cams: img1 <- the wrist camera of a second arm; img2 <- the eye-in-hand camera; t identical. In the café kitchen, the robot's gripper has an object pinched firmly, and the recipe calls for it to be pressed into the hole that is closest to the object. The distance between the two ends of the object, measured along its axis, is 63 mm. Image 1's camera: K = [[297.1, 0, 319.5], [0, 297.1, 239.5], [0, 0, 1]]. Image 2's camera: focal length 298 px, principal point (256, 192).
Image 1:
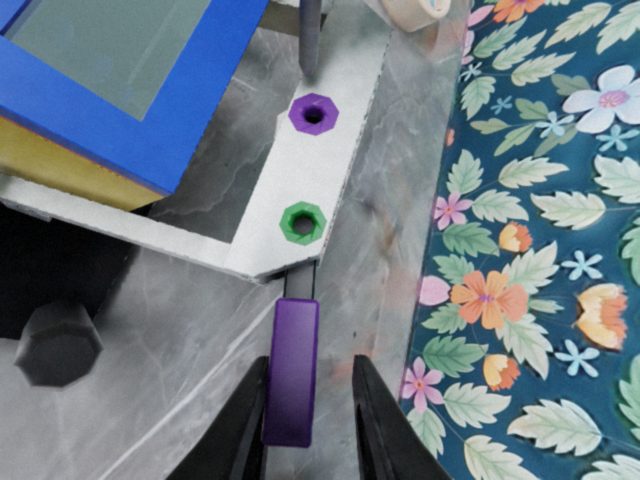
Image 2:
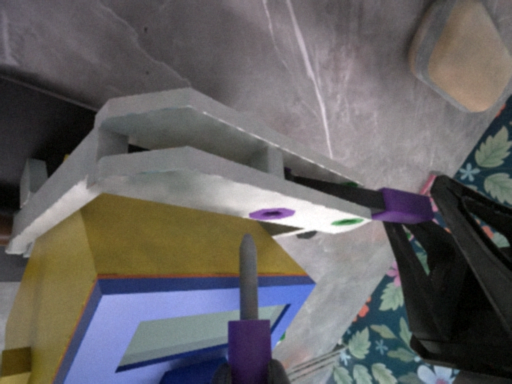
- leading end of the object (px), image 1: (307, 75)
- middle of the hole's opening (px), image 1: (313, 113)
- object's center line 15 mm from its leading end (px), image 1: (309, 30)
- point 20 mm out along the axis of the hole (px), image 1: (312, 65)
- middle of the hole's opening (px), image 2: (271, 214)
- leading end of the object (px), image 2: (247, 234)
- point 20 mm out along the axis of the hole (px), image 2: (276, 269)
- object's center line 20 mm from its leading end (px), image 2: (248, 293)
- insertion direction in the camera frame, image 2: [-0.06, -0.95, 0.32]
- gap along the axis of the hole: 7.3 mm
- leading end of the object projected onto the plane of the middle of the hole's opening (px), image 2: (246, 214)
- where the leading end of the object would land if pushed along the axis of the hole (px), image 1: (307, 91)
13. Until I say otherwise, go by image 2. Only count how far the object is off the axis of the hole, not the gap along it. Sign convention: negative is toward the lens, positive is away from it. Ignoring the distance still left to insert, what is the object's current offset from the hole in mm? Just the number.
-2.8
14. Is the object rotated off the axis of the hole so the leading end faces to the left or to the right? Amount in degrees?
right, 1.4 degrees
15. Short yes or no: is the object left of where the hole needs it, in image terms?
Yes
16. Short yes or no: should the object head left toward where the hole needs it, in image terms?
No
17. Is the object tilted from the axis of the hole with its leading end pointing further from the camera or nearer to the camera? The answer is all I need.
further
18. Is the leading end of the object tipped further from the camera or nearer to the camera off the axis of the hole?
further
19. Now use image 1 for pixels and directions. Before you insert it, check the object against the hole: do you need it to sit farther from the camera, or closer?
Closer
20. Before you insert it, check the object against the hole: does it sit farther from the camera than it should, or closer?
Farther
